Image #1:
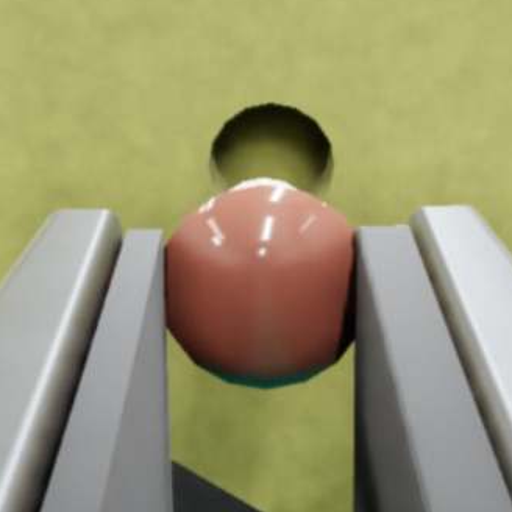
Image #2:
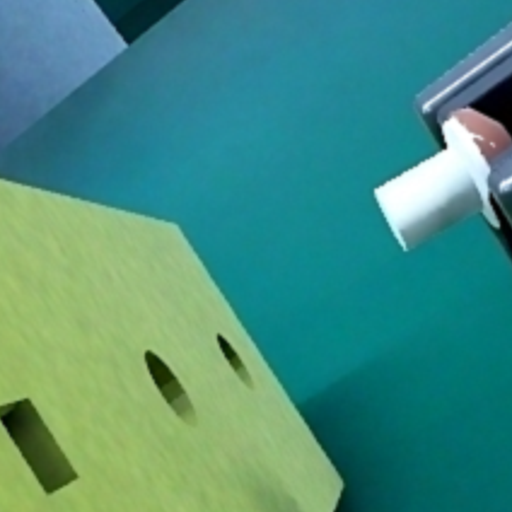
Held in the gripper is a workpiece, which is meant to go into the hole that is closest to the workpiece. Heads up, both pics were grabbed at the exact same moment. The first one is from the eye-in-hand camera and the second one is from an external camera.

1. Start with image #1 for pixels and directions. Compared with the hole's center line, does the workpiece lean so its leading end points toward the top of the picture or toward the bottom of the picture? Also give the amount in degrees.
6 degrees up
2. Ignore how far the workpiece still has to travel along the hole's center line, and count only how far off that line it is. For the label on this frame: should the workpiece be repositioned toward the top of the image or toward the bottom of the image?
Bottom
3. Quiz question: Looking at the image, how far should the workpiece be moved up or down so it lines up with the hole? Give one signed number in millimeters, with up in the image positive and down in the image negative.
-2.7 mm
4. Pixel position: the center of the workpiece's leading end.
(264, 228)
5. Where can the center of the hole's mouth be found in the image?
(271, 165)
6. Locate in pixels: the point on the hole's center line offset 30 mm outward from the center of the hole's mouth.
(273, 279)
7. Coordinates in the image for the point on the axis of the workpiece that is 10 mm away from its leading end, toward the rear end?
(265, 294)
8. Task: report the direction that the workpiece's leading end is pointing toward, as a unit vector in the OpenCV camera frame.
[-0.04, -0.45, 0.89]
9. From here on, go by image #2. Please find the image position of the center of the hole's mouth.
(171, 388)
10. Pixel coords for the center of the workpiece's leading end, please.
(390, 221)
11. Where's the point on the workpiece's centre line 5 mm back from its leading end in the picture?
(438, 194)
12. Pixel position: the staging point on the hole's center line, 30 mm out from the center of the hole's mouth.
(420, 226)
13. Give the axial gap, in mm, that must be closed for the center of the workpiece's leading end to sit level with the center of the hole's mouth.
28.0 mm
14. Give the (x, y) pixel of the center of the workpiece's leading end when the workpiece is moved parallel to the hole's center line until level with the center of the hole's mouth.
(157, 375)
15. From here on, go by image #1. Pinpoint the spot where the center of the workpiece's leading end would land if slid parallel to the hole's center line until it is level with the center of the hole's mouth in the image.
(264, 132)
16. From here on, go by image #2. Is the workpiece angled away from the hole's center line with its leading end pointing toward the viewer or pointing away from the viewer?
Toward
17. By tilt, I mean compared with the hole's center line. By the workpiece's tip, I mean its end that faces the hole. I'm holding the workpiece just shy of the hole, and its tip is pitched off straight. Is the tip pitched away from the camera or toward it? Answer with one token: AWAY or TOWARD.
TOWARD
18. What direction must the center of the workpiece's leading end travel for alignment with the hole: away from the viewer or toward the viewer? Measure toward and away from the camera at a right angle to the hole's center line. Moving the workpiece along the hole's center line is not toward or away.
Away
